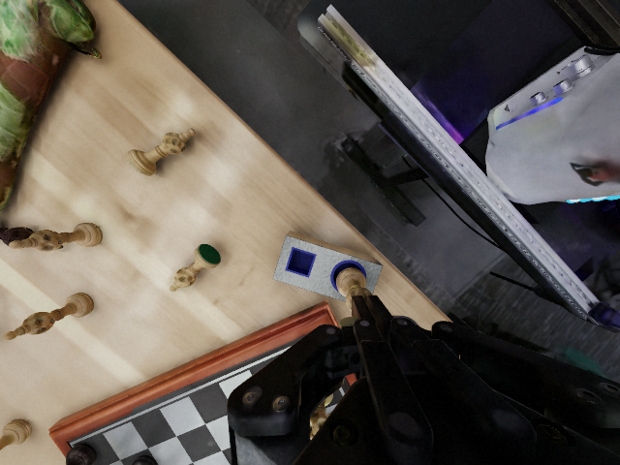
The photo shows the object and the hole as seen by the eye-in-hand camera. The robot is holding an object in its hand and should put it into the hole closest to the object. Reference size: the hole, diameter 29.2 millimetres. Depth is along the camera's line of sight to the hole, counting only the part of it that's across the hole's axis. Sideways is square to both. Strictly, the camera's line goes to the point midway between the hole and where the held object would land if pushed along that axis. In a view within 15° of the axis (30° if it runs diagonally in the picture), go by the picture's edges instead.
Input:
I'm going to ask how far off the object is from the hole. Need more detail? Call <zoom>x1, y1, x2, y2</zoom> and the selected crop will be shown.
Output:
<zoom>310, 230, 410, 330</zoom>
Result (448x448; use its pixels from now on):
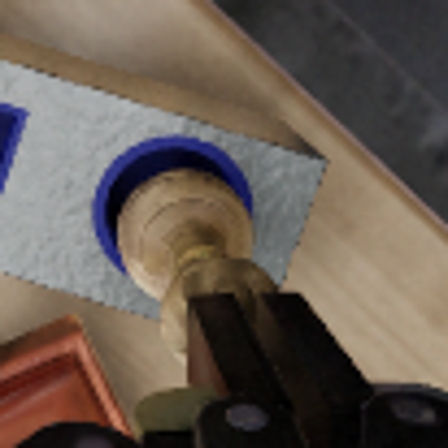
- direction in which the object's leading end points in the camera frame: [0.01, -0.14, 0.99]

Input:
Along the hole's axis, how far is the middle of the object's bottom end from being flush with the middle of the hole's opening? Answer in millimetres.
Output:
Can't tell exactly from this far: about 0 to 8 mm. A closer look would settle it.
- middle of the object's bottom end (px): (182, 230)
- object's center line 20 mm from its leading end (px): (199, 266)

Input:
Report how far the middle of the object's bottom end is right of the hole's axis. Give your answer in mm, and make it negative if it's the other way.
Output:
0.2
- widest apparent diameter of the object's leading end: 132 px
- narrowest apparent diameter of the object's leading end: 123 px
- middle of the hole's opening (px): (172, 212)

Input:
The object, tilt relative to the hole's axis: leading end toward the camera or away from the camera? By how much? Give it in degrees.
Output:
toward, 1°

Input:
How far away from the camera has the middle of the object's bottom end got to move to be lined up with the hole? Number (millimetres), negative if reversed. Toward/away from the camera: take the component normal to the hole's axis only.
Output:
-4.0

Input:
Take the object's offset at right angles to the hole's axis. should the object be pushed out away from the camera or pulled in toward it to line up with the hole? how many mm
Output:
pulled in toward the camera, 4.0 mm
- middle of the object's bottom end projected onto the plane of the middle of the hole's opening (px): (181, 228)
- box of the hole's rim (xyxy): [105, 147, 240, 276]
